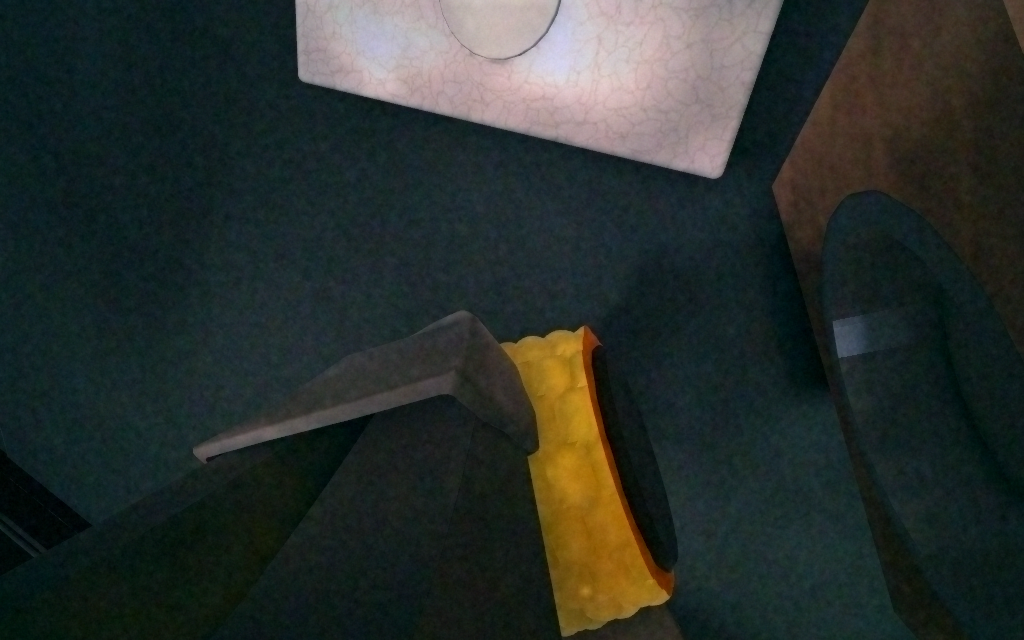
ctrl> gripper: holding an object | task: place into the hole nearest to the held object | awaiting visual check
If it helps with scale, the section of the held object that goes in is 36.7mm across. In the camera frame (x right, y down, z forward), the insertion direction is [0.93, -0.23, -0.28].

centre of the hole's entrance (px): [904, 408]
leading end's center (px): [642, 448]
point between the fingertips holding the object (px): [528, 434]
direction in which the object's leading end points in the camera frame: [0.91, -0.33, -0.26]
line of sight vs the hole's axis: 72.3°
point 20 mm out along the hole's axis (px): [700, 441]
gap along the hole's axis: 27.1 mm
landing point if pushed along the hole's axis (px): [884, 409]
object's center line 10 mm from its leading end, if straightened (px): [566, 461]
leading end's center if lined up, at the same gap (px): [637, 451]
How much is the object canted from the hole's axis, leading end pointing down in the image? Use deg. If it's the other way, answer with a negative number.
-5.7
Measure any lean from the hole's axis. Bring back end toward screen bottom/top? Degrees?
Toward screen top, 5.7°
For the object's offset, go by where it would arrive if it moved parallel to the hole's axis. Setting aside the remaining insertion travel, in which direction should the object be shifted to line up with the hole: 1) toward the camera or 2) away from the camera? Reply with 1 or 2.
1
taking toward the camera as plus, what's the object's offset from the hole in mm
-6.0 mm
